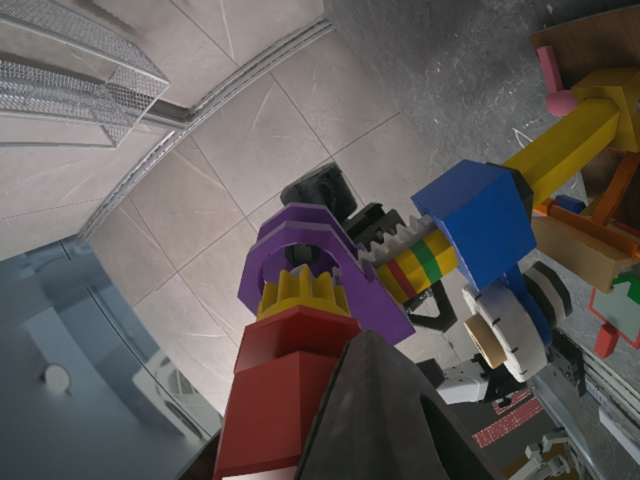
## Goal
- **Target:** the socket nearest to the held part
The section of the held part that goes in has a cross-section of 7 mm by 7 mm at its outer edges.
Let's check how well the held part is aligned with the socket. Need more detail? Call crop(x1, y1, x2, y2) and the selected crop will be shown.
crop(250, 230, 360, 340)
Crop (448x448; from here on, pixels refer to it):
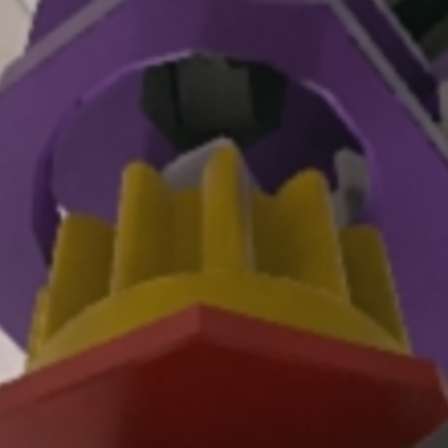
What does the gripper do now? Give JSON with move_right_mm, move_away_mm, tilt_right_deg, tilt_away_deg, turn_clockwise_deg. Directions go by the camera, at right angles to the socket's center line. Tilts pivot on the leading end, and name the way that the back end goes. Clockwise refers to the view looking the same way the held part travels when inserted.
{"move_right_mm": -0.3, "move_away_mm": -0.4, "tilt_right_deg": -2, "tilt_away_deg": -2, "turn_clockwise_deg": 21}
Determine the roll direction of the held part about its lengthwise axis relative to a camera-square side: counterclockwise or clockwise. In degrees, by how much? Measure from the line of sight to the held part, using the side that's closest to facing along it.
25.6° counterclockwise
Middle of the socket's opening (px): [213, 90]
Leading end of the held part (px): [213, 165]
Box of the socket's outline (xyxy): [172, 52, 254, 127]
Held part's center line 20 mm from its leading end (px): [216, 283]
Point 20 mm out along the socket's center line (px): [209, 174]
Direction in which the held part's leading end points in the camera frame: [-0.06, -0.37, 0.93]
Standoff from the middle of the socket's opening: 17.3 mm
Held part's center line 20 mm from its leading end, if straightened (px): [208, 276]
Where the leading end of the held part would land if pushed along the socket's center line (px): [216, 93]
